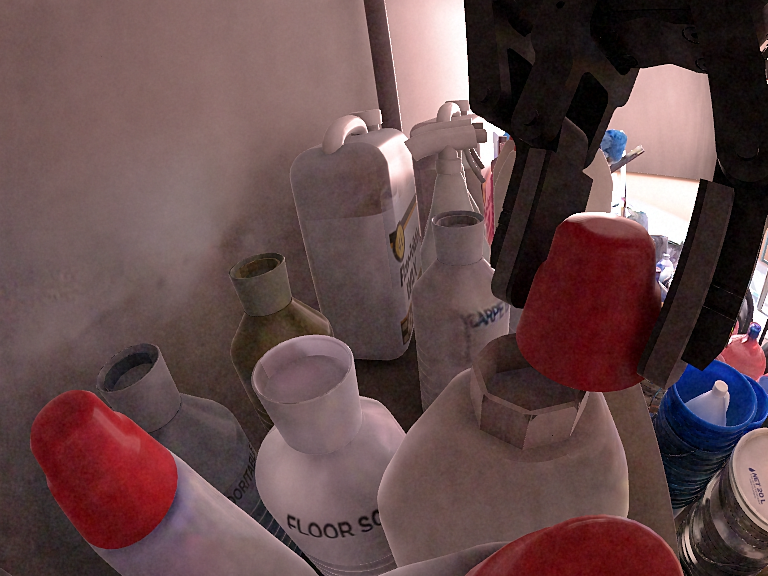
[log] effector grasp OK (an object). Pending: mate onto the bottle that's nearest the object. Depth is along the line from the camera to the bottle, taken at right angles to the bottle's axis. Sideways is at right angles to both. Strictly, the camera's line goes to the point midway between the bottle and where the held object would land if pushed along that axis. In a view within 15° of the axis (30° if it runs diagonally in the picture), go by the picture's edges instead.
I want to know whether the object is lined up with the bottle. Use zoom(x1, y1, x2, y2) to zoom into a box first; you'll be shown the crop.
zoom(410, 190, 730, 510)
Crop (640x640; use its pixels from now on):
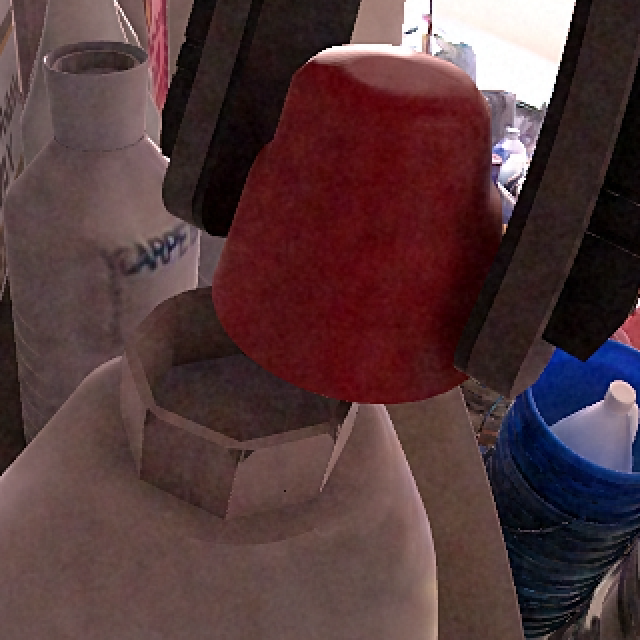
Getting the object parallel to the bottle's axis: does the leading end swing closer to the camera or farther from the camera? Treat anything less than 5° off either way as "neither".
neither
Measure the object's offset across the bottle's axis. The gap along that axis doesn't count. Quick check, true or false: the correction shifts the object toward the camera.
True
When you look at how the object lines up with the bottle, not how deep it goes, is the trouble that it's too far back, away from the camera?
Yes
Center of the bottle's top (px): (247, 355)
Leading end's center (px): (355, 301)
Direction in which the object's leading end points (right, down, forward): [0.13, 0.86, 0.49]
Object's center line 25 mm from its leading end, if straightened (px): (389, 100)
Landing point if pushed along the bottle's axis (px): (350, 321)
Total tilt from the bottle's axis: 1°
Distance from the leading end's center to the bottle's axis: 15 mm
